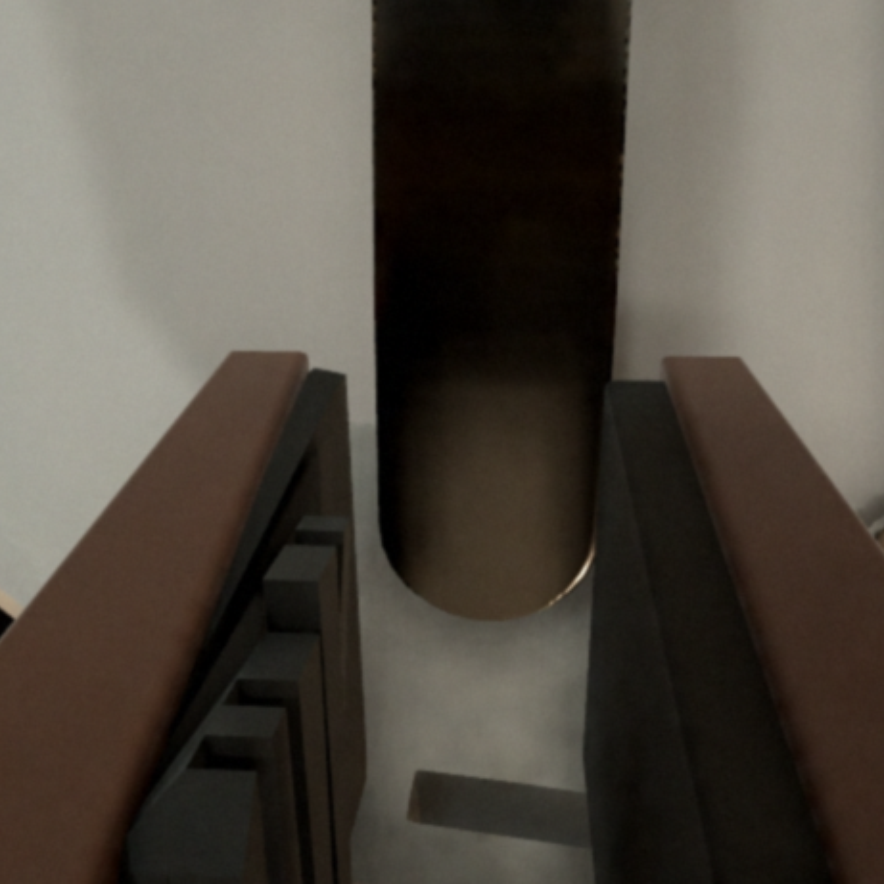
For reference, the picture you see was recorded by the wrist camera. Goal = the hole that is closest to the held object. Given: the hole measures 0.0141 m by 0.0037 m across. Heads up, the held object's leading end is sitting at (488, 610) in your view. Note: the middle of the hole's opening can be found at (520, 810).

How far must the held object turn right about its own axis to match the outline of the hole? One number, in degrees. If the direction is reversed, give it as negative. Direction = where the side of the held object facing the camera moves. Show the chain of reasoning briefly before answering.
Across its leading end, its midline runs from (418, 608) to (558, 613)
Matched to the hole, that would run from (419, 604) to (558, 617)
So it's rolled about 6° right
=> -6
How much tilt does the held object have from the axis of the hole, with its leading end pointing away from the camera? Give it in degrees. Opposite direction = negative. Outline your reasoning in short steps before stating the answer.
If it were straight, the held object would be seen about 33° from end-on
It's seen about 57° from end-on
Its rear end leans 57 - 33 = 24° away from the camera, so its leading end points toward the camera
=> -24
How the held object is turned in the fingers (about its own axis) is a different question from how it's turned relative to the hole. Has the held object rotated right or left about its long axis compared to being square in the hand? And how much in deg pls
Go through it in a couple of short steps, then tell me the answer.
Across its leading end, its midline runs from (418, 608) to (558, 613)
Square in the fingers, that would run from (418, 609) to (558, 612)
So it's rolled about 1° left
=> Left, 1°
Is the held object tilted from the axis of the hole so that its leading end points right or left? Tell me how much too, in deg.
0°
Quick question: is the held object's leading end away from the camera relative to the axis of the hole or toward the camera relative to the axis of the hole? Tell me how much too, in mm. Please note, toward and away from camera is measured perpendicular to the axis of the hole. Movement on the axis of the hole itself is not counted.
Away, 6.7 mm
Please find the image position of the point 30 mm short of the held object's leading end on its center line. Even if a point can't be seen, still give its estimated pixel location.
(499, 80)
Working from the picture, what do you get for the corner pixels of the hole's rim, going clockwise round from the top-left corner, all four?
(415, 768), (635, 799), (631, 855), (404, 821)
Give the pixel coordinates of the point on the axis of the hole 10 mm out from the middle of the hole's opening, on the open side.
(524, 735)
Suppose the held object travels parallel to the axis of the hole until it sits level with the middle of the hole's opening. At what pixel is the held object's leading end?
(487, 713)
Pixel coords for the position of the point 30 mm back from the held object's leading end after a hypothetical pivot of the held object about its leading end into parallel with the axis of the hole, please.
(488, 191)
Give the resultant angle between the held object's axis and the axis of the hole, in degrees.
24°
